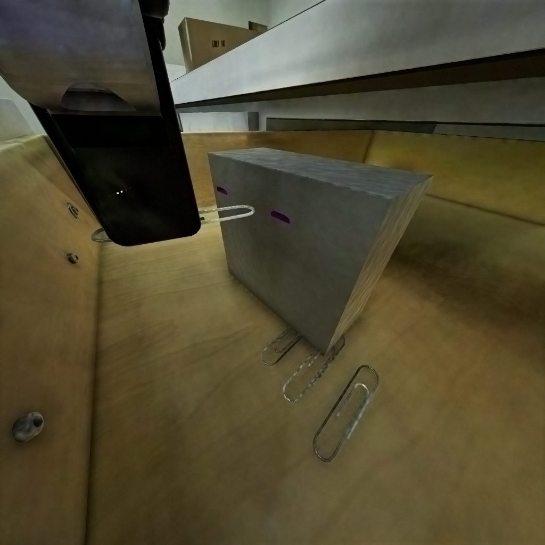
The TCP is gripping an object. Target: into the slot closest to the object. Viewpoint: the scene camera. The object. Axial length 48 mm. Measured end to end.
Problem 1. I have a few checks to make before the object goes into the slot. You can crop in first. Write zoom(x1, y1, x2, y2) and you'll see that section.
zoom(160, 120, 330, 290)
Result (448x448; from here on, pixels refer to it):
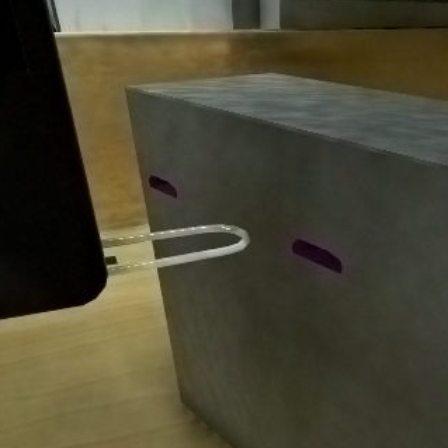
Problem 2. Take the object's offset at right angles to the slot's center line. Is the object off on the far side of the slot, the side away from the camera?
No
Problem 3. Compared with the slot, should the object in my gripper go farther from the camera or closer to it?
It should go farther from the camera.
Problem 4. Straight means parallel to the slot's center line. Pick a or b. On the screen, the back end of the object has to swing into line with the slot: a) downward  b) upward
a
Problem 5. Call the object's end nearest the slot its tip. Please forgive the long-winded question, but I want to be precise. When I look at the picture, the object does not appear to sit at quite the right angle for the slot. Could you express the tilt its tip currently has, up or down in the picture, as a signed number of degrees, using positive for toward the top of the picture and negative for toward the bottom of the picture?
-8°
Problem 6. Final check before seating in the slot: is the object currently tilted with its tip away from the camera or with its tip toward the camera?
It is tilted with its tip 15° toward the camera.
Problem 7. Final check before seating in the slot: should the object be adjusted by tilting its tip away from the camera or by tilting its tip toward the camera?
It should be adjusted by tilting its tip 15° away from the camera.
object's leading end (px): (248, 234)
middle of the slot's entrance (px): (316, 254)
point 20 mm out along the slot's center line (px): (215, 292)
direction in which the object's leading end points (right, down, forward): [0.90, -0.27, 0.34]
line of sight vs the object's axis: 71 degrees
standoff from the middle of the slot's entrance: 14 mm
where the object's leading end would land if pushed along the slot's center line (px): (322, 211)
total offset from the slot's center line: 7 mm
